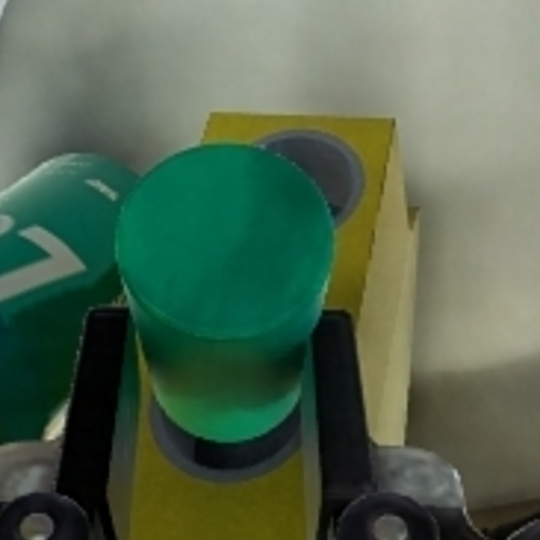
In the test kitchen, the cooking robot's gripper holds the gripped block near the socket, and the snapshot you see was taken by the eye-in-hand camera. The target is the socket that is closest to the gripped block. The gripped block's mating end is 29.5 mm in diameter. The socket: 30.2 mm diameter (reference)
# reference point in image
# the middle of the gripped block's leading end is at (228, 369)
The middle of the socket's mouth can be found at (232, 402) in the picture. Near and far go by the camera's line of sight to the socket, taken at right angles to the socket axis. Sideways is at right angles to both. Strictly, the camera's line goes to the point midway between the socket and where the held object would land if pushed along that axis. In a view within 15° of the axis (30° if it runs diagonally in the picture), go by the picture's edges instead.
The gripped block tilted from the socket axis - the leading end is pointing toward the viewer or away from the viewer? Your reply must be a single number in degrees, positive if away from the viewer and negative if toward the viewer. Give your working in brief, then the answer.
Leading end at (228, 369)
50 mm back along its center line: (223, 263)
If it were straight, that would be at (154, 215)
The difference has a component of 65.5 px toward the viewer
At about 5.37 px/mm, that's 65.5 / 5.37 = 12.2 mm
Its back end leans asin(12.2 / 50) = 14° that way, so its leading end points away from the viewer
Final answer: 14

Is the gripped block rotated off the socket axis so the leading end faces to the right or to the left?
left

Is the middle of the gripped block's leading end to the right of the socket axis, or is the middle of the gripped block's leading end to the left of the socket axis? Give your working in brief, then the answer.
Leading end at (228, 369), socket at (232, 402)
Gap along the axis ≈ 13.8 mm
Pushed straight in, it lands at (243, 399)
Its miss has a component of 10.8 px to the right
Scale that way ≈ 4.9 px/mm
Offset = 10.8 / 4.9 = 2.2 mm
Final answer: right
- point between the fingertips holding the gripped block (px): (219, 345)
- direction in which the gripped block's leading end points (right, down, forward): [0.01, 0.56, 0.83]
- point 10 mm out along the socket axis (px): (221, 380)
